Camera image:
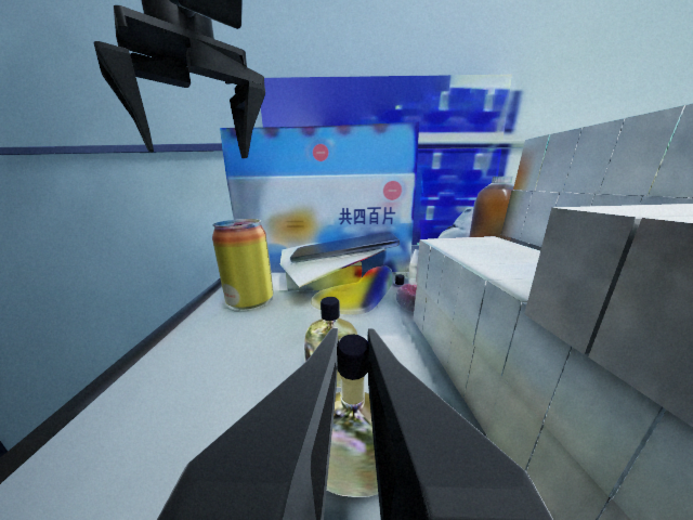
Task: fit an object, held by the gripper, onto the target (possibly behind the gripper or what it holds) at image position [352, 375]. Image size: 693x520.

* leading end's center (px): [352, 366]
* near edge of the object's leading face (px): [353, 381]
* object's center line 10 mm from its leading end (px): [353, 350]
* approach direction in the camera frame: [0.02, 0.95, 0.32]
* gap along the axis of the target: 5.8 mm
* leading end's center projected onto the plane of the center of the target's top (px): [353, 376]
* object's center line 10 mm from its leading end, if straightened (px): [352, 349]
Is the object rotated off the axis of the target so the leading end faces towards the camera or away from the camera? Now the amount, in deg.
away, 5.3°
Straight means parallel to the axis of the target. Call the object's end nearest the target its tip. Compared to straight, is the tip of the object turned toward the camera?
No
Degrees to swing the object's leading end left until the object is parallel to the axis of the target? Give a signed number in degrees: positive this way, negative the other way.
-0.9
